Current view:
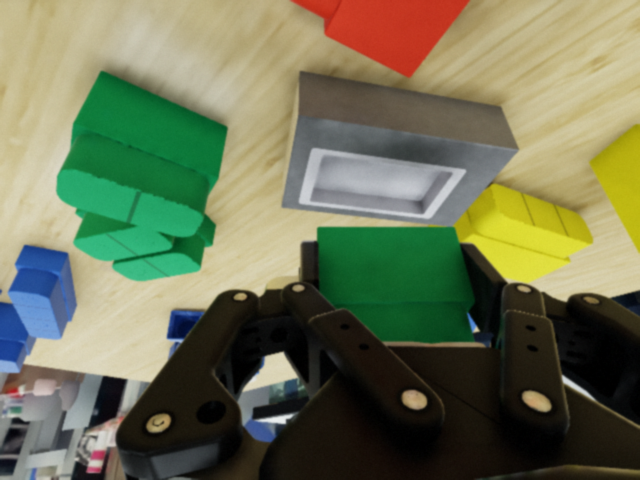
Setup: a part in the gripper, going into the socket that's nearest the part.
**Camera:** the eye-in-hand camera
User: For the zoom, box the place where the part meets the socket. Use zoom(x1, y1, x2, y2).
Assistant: zoom(190, 90, 460, 360)
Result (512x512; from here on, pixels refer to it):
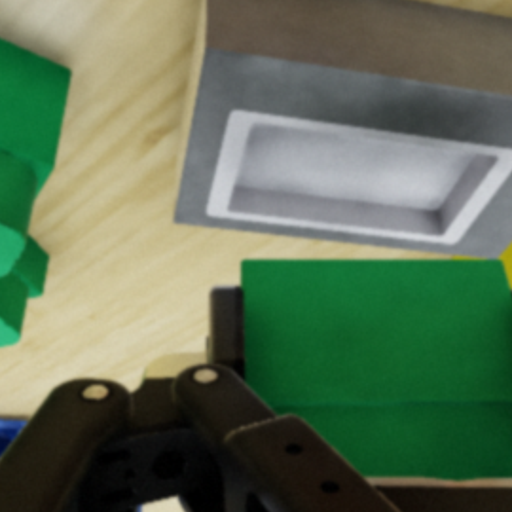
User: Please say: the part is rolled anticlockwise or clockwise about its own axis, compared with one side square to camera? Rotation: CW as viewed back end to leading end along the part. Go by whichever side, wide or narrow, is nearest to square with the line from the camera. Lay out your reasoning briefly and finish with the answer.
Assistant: Across its leading end, its midline runs from [240, 296] to [485, 296]
Square to the camera, that would run from [243, 312] to [490, 280]
So it's rolled about 13° clockwise
=> clockwise
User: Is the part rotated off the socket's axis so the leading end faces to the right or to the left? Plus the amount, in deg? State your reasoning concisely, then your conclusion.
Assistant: Leading end at [363, 296]
30 mm back along its center line: [377, 402]
If it were straight, that would be at [376, 406]
The difference has a component of 1.8 px to the right
At about 4.38 px/mm, that's 1.8 / 4.38 = 0.4 mm
Its back end leans asin(0.4 / 30) = 1° that way, so its leading end points to the left
=> left, 1°
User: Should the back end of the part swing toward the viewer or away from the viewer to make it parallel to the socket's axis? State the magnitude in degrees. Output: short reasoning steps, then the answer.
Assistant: If it were straight, the part would be seen about 59° from end-on
It's seen about 55° from end-on
Its back end leans 59 - 55 = 4° toward the viewer, so its leading end points away from the viewer
=> away, 4°
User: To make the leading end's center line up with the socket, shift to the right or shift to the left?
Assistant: right
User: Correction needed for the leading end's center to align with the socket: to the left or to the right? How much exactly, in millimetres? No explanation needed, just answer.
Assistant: right, 1.9 mm
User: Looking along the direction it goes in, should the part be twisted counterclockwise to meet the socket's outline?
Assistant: No.
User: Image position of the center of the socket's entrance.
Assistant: [357, 185]
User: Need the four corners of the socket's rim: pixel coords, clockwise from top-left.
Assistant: [251, 121], [500, 156], [442, 236], [226, 211]
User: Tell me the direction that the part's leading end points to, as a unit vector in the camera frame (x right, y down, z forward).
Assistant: [-0.01, -0.80, 0.60]
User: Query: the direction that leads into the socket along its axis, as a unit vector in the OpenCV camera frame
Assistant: [-0.01, -0.84, 0.54]
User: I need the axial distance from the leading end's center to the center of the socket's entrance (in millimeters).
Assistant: 35.7 mm
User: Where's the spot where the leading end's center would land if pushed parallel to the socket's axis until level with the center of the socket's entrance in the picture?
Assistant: [350, 189]
